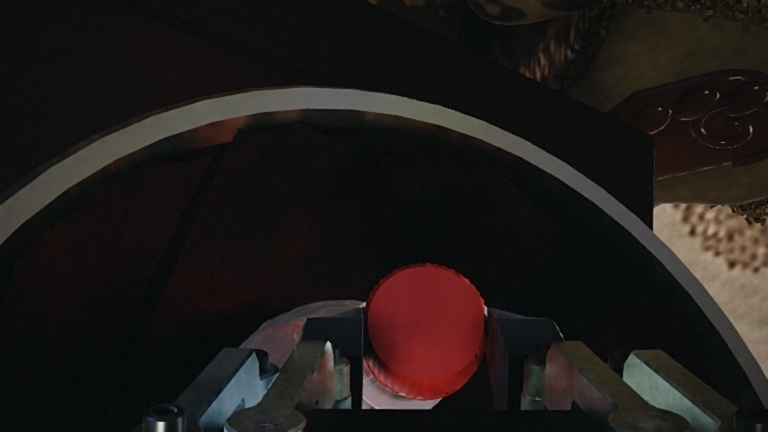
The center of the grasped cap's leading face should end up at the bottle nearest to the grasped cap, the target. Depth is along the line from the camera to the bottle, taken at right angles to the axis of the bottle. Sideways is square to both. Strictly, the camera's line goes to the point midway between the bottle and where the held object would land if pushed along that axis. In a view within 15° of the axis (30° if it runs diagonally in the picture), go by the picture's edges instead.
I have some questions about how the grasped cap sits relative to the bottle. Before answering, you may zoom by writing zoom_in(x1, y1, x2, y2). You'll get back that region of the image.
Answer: zoom_in(270, 220, 480, 430)
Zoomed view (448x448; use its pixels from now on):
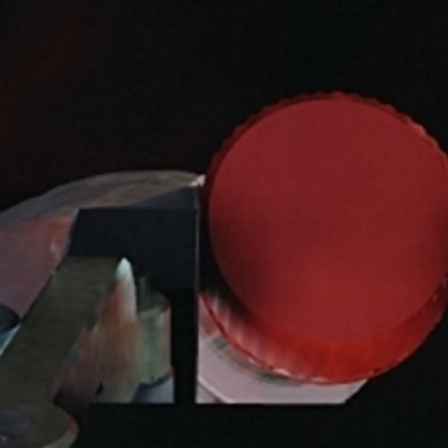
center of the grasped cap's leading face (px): (323, 255)
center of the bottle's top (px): (276, 284)
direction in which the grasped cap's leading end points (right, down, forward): [-0.02, 0.36, 0.93]
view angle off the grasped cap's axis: 14°
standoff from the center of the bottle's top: 12.3 mm
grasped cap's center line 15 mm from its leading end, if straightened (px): (385, 214)
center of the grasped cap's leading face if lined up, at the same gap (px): (322, 253)
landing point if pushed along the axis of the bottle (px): (277, 286)
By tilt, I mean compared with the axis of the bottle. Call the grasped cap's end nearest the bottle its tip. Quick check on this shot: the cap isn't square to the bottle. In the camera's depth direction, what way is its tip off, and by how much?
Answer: Away from the camera, 23°
